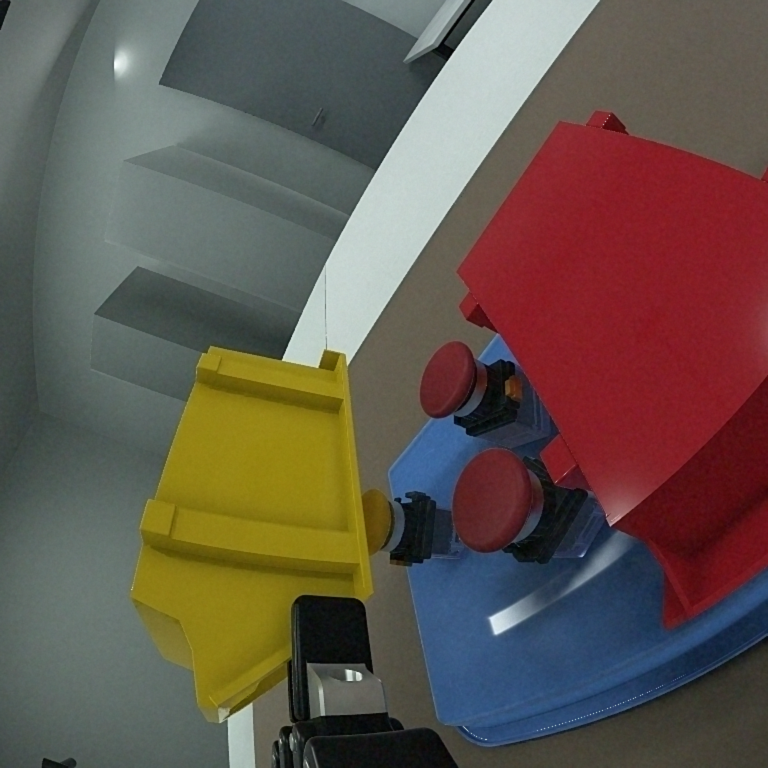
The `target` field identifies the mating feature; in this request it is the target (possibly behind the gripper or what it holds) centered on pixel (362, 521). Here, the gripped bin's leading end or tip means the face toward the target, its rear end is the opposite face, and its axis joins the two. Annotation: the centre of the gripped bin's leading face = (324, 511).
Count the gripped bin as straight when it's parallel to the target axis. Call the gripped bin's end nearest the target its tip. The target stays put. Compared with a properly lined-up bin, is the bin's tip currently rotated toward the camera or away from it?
The tip is rotated 8° toward the camera.

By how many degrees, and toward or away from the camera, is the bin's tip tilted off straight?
8 degrees, toward the camera.

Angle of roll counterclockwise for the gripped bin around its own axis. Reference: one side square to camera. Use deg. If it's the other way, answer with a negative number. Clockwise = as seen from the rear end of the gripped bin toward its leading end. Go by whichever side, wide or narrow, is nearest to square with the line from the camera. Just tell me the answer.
35

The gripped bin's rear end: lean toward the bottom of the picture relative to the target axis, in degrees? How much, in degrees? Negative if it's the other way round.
4

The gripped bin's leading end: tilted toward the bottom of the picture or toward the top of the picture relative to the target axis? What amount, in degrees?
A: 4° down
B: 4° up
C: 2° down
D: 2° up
B

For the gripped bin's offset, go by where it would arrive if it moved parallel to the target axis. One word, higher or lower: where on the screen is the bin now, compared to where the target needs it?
higher

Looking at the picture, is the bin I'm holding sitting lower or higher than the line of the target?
higher

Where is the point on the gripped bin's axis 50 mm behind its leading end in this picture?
(230, 496)

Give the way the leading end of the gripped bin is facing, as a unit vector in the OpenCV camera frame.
[0.93, 0.20, 0.31]

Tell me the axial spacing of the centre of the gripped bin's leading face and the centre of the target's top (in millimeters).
24 mm

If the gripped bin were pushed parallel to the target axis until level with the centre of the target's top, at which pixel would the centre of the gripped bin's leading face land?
(364, 518)
